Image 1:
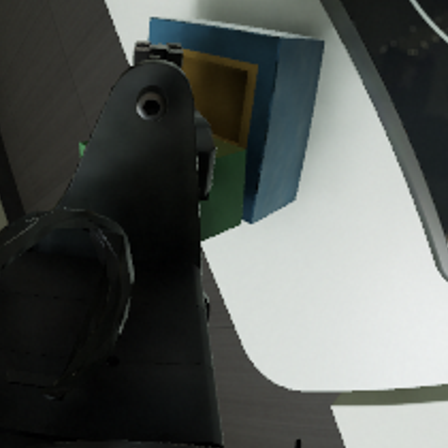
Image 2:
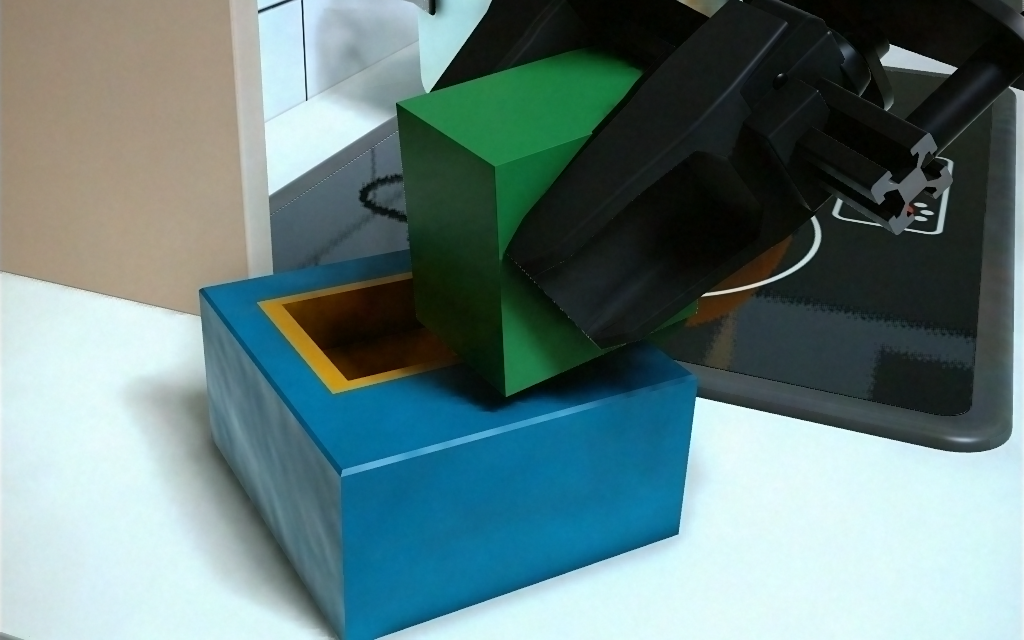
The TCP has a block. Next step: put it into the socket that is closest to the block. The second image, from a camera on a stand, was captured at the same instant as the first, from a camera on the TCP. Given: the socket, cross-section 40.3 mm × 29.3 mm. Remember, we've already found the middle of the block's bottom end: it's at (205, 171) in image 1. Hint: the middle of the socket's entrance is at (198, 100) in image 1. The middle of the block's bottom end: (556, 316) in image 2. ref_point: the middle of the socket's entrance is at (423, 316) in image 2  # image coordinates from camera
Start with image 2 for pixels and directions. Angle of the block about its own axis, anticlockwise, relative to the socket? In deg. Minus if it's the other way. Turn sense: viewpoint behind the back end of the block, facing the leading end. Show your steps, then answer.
Across its leading end, its midline runs from (458, 356) to (645, 279)
Matched to the socket, that would run from (454, 352) to (650, 282)
So it's rolled about 4° anticlockwise
So: +4
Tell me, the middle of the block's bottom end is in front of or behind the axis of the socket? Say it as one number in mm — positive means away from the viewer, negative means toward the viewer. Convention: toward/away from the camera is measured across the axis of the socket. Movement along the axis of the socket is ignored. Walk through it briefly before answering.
Image 2: leading end at (556, 316), socket at (423, 316)
Image 1: leading end at (205, 171), socket at (198, 100)
Let g be the gap along the axis, d the offset away from image 2's camera, and s the offset to the right in image 2
s ≈ 22.1 mm
In image 2 it looks 0.2 mm out along the axis: 0.89 g + 0.46 d - 0.03 s = 0.2
In image 1 it looks 0.8 mm out along the axis: 0.69 g - 0.55 d - 0.48 s = 0.8
Solving: g = 7.1 mm, d = -11.8 mm
So: -11.8
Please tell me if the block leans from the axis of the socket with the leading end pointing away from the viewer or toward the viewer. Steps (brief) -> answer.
Leading end at (556, 316)
30 mm back along its center line: (552, 146)
If it were straight, that would be at (567, 137)
The difference has a component of 7.6 px toward the viewer
At about 2.23 px/mm, that's 7.6 / 2.23 = 3.4 mm
Its back end leans asin(3.4 / 30) = 7° that way, so its leading end points away from the viewer
So: Away
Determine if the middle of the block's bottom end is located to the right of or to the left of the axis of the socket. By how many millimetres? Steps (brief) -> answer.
Leading end at (556, 316), socket at (423, 316)
Gap along the axis ≈ 7.0 mm
Pushed straight in, it lands at (553, 354)
Its miss has a component of 131.6 px to the right
Scale that way ≈ 5.96 px/mm
Offset = 131.6 / 5.96 = 22.1 mm
So: Right, 22.1 mm
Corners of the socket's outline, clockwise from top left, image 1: (164, 51), (248, 70), (236, 155), (157, 123)
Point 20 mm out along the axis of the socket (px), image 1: (156, 106)
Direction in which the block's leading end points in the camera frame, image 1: [0.79, -0.17, 0.59]
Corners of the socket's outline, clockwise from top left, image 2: (281, 304), (485, 263), (567, 328), (347, 381)
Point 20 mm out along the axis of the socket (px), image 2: (424, 208)
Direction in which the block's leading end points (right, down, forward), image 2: [0.04, 0.83, 0.56]
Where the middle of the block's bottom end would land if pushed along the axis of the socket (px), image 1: (218, 166)
